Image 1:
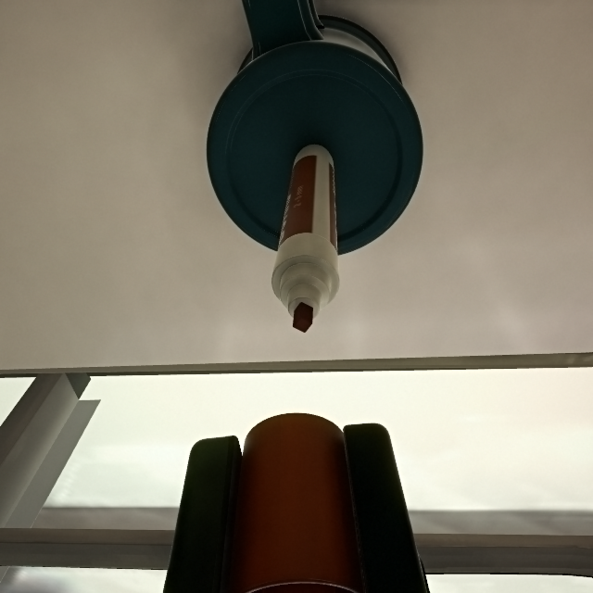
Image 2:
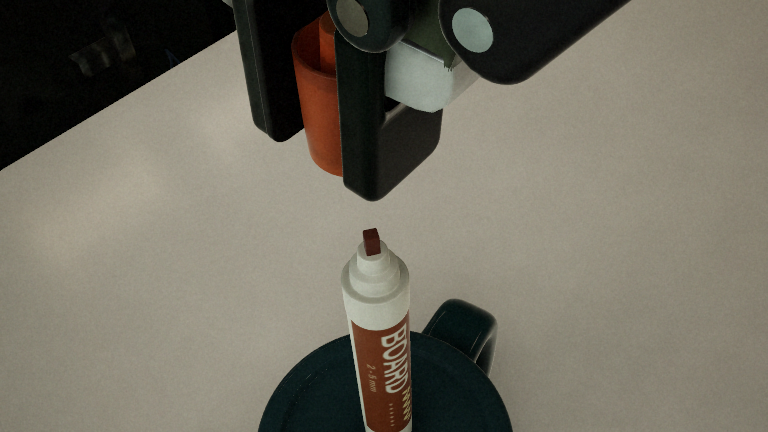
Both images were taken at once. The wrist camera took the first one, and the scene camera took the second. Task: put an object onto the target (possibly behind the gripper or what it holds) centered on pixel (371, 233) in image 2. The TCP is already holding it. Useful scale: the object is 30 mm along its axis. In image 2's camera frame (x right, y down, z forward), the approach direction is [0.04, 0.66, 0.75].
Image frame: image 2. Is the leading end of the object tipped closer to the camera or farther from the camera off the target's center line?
Farther
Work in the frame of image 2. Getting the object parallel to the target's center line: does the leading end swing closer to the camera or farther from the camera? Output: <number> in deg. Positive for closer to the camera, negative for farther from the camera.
+4
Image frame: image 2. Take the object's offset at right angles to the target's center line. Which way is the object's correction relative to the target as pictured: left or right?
Right
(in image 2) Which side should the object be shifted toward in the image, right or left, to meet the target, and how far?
Right, 2.0 mm
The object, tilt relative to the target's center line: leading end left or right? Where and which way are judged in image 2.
Left
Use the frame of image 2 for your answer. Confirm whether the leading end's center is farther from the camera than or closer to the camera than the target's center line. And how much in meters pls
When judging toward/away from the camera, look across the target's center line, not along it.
Closer, 0.0018 m
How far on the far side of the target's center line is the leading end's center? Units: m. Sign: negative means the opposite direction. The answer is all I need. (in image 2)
-0.0018
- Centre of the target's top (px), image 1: (302, 325)
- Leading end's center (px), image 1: (295, 445)
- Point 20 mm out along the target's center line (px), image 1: (297, 390)
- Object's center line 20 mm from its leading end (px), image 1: (298, 565)
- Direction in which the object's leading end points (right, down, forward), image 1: [-0.02, -0.59, 0.81]
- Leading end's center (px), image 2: (353, 145)
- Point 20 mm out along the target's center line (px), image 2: (365, 174)
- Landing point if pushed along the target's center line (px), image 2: (363, 240)
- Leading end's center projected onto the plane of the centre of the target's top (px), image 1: (302, 334)
